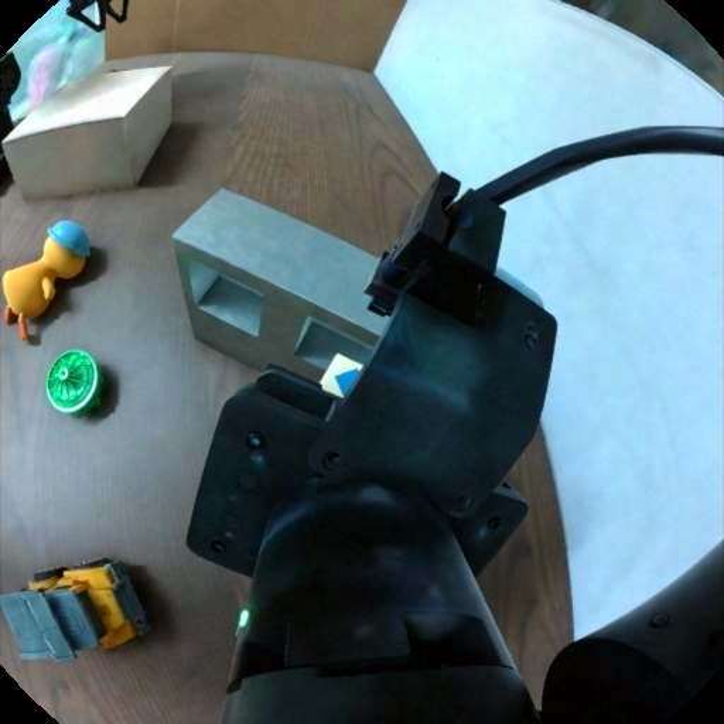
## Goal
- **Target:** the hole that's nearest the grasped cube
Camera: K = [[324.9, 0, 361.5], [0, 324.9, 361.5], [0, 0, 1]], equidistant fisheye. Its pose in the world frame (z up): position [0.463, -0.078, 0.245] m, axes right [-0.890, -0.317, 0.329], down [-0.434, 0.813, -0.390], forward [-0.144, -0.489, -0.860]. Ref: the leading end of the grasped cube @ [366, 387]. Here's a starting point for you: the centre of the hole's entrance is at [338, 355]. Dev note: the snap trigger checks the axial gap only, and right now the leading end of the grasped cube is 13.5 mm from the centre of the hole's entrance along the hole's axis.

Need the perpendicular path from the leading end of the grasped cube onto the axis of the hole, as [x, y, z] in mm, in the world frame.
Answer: [21.7, 0.0, -4.9]
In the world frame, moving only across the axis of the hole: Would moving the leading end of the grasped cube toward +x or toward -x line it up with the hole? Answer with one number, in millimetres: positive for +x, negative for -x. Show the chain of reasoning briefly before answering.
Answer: Move to the right ≈ -22.2 mm, along [-0.99, 0.00, 0.14]
Move away from the viewer ≈ 1.7 mm, along [-0.14, 0.00, -0.99]
x: -22.2 × -0.99 + 1.7 × -0.14 = 21.7 mm
=> 21.7
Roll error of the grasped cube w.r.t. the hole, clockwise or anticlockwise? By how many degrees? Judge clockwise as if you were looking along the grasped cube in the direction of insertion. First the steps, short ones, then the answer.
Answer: Across its leading end, its midline runs from [327, 369] to [404, 404]
Matched to the hole, that would run from [327, 369] to [403, 404]
So it's rolled about 1° anticlockwise
=> Anticlockwise, 1 degree
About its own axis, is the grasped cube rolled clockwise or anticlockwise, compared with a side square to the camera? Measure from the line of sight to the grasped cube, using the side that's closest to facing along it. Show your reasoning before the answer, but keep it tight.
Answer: Across its leading end, its midline runs from [327, 369] to [404, 404]
Square to the camera, that would run from [326, 373] to [406, 402]
So it's rolled about 11° clockwise
=> Clockwise
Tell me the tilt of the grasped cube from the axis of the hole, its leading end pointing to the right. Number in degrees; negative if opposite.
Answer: 0
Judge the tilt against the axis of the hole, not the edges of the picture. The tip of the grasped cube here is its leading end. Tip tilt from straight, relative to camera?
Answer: 2° toward the camera.
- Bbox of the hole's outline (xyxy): [293, 314, 393, 387]
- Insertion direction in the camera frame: [0.32, -0.81, 0.49]
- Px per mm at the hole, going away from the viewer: 0.8
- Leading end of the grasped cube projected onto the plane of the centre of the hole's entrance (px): [373, 368]
